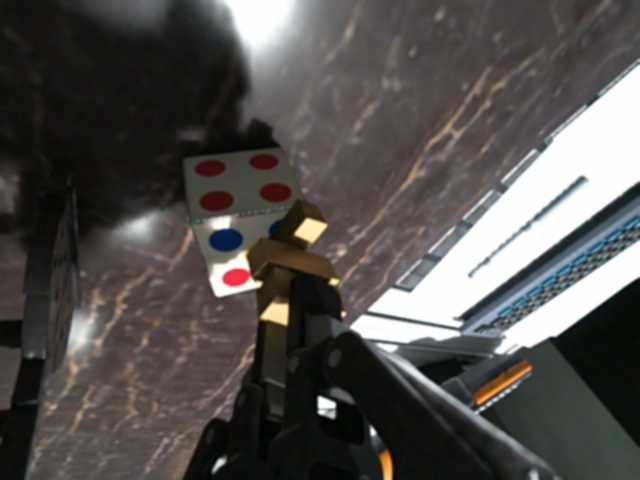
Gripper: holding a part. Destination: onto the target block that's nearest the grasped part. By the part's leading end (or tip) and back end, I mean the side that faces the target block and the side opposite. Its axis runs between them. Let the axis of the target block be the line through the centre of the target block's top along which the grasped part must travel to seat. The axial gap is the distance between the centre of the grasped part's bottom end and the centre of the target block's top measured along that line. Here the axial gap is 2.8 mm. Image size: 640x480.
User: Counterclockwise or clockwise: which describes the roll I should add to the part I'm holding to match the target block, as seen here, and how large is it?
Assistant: Clockwise, 3°.

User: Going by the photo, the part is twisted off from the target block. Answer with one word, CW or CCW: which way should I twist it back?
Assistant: CW

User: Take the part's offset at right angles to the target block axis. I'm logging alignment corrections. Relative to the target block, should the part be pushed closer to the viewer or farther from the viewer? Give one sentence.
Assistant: It should be pushed closer to the viewer.
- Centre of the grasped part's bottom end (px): (299, 289)
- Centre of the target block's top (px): (298, 280)
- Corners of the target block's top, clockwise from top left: (267, 260), (340, 280), (323, 297), (250, 280)
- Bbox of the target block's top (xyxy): [250, 260, 340, 297]
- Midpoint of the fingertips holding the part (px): (299, 297)
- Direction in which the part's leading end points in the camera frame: [-0.18, -0.71, 0.68]
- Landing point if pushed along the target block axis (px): (297, 284)
